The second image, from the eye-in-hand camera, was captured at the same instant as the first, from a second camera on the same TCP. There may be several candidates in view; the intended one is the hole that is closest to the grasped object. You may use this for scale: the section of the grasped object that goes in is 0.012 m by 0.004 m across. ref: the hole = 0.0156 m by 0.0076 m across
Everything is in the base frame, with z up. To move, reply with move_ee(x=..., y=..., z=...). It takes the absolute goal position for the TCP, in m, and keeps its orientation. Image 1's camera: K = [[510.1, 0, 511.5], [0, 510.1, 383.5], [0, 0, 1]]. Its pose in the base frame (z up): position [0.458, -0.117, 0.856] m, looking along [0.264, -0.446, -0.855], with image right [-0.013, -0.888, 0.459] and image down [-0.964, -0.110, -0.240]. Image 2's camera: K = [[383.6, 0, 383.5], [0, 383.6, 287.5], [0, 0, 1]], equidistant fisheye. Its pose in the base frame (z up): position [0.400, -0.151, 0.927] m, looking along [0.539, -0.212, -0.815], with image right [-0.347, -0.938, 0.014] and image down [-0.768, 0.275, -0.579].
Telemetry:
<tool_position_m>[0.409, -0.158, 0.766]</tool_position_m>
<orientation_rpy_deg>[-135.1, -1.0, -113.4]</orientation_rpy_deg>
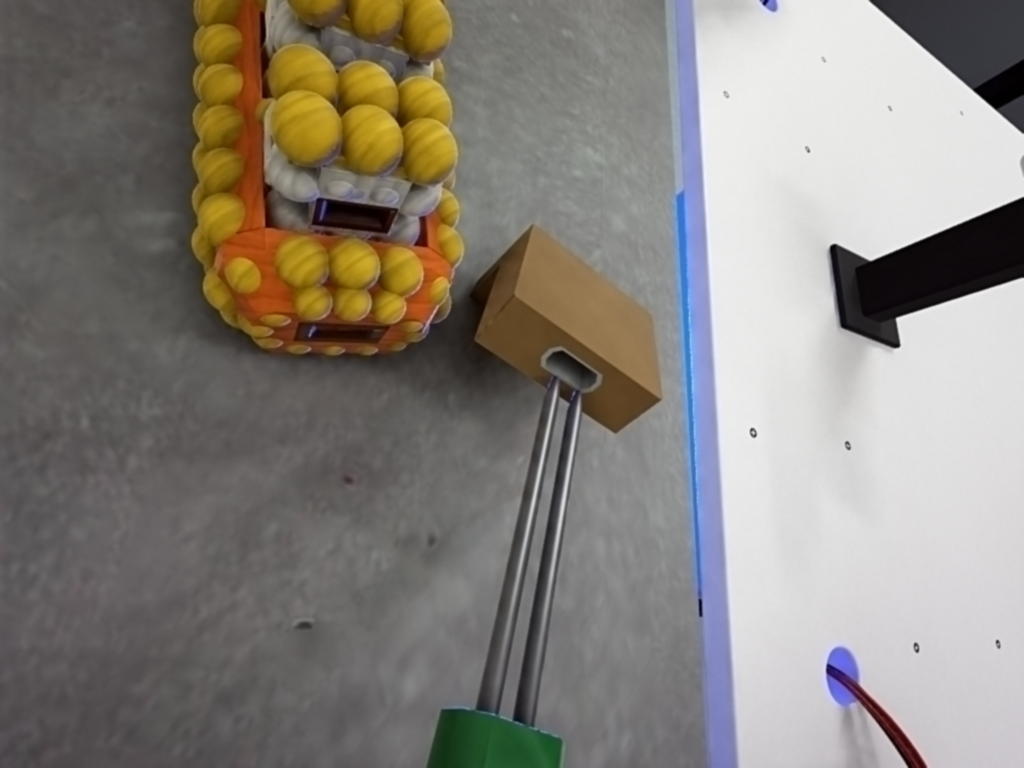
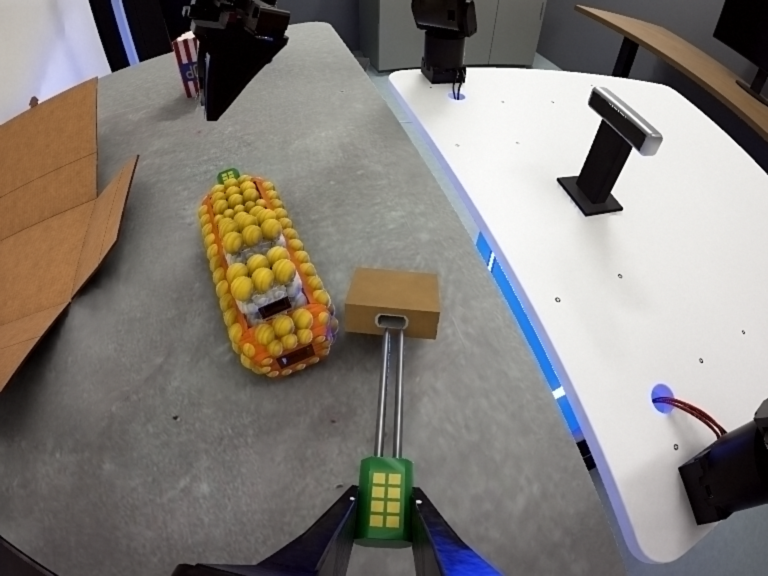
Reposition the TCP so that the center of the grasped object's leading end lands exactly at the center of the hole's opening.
move_ee(x=0.412, y=-0.158, z=0.769)
